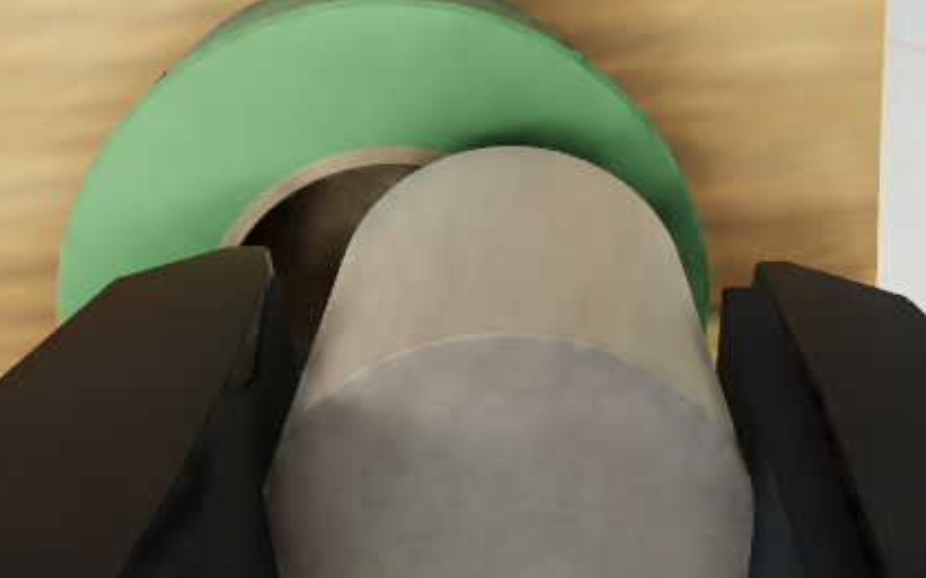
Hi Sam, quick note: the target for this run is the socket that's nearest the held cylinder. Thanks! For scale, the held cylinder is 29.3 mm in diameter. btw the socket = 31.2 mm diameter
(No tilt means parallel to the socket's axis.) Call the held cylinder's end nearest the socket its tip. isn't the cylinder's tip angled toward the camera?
yes

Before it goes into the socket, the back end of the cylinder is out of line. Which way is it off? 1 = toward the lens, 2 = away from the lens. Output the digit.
2

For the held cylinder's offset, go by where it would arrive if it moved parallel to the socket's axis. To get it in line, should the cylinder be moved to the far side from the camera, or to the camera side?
To the far side from the camera, 2.2 mm.

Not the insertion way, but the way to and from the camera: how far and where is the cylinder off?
2.2 mm too close to the camera

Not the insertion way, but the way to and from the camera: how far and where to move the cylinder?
2.2 mm farther from the camera

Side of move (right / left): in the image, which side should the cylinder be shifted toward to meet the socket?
Left

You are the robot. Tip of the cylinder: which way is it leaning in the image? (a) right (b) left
a
